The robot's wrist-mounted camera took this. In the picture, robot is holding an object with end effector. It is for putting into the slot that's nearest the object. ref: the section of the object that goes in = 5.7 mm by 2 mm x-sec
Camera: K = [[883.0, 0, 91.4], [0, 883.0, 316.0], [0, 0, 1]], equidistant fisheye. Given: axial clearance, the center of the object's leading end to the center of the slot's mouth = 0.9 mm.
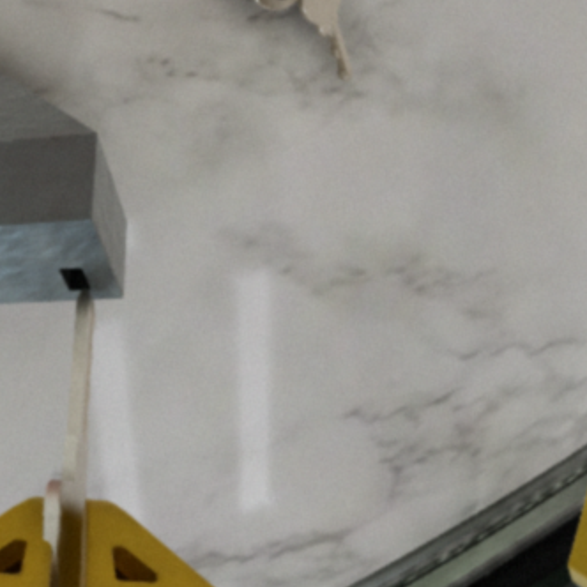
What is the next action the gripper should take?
Tilt the object's back end 3° toward the camera, pivoting on its leading end. Move the object 1.9 mm left and 2.5 mm toward the camera. Then push it straight in.
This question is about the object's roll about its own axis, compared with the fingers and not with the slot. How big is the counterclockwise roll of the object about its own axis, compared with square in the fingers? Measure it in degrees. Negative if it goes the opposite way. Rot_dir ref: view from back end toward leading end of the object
14
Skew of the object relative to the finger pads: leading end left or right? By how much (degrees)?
0°
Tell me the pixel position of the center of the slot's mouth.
(75, 279)
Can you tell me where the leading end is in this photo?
(87, 292)
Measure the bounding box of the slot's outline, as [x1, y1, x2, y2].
[58, 267, 91, 290]
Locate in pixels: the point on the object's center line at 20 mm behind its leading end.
(78, 417)
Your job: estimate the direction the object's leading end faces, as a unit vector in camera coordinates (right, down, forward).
[0.06, -0.92, 0.38]
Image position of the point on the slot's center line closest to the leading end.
(74, 284)
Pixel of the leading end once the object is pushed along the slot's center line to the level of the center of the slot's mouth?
(87, 287)
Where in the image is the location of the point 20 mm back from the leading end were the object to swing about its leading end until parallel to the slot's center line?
(79, 415)
